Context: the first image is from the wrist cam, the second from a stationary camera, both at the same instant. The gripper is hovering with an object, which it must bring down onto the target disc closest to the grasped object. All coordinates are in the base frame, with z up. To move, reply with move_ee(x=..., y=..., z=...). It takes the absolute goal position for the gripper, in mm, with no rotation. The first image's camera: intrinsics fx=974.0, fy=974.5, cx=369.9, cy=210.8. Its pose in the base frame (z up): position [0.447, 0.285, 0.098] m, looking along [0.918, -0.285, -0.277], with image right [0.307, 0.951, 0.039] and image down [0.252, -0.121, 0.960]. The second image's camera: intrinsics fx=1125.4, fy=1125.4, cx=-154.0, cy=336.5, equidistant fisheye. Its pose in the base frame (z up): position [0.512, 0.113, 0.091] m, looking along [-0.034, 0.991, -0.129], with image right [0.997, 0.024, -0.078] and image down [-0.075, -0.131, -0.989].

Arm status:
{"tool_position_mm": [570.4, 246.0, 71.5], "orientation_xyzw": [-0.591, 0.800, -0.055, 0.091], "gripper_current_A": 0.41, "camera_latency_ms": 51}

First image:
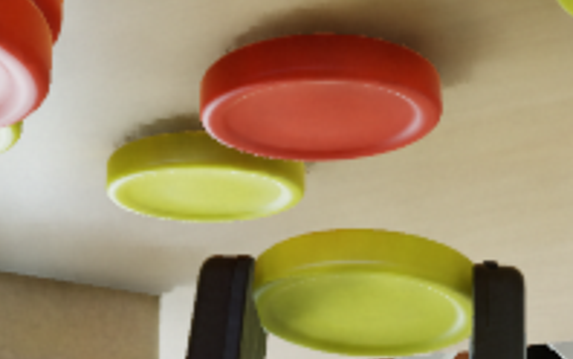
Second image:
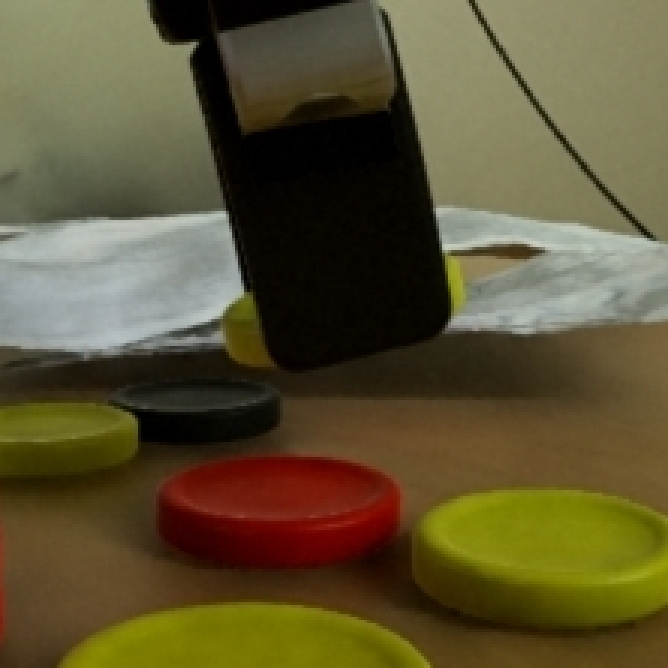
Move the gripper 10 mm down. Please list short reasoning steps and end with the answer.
Now at [570.4, 246.0, 71.5]
Move by [0.0, 0.0, -10.0]
x: 570.4 + 0.0 = 570.4
y: 246.0 + 0.0 = 246.0
z: 71.5 - 10.0 = 61.5
Answer: move_ee(x=570.4, y=246.0, z=61.5)
